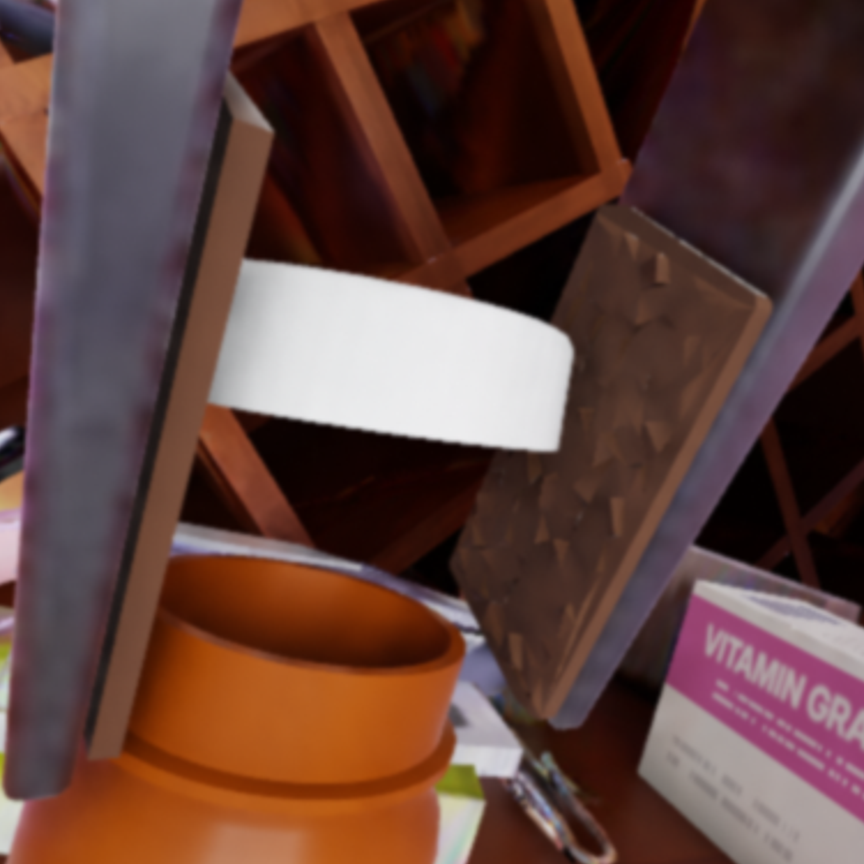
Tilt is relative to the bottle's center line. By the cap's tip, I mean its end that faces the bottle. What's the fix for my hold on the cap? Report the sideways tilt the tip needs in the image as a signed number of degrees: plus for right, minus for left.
-7°
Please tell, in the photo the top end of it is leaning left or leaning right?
left
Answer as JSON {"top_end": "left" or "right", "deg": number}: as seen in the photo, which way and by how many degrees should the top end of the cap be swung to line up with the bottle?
{"top_end": "right", "deg": 7}
